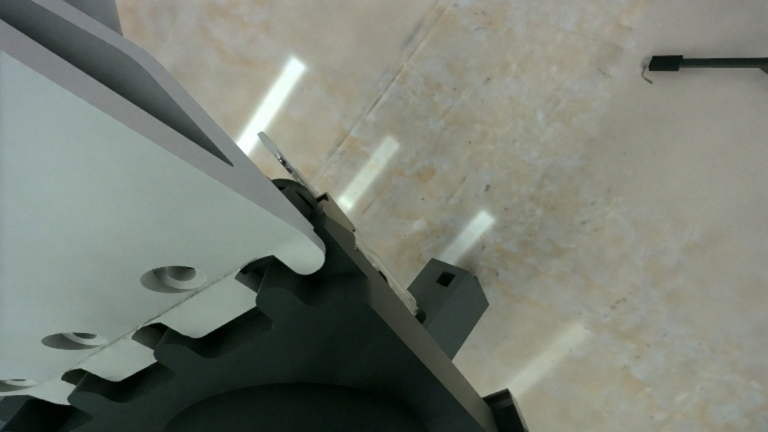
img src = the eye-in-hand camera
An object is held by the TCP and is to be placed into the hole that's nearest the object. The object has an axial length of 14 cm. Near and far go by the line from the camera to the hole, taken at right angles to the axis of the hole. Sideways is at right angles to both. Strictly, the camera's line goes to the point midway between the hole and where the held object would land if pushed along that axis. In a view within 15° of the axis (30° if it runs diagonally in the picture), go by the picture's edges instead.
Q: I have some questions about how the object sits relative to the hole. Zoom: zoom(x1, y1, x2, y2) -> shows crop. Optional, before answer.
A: zoom(380, 260, 480, 360)
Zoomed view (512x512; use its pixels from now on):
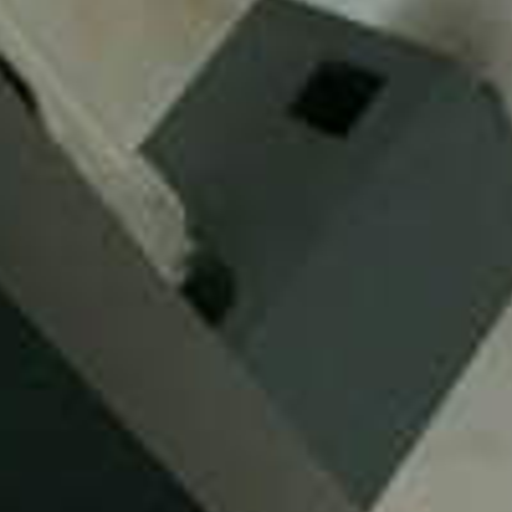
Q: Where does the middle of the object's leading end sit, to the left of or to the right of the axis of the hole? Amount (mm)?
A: right, 0.5 mm
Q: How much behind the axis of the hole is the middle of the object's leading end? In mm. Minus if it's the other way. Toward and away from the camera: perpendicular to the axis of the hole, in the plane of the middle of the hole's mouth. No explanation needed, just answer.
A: -1.6
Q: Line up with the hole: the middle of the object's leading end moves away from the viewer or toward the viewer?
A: away
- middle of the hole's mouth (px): [181, 299]
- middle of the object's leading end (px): [156, 263]
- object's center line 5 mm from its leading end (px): [138, 241]
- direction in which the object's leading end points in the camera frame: [0.50, 0.70, 0.51]
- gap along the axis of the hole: 9.6 mm
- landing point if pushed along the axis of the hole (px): [190, 303]
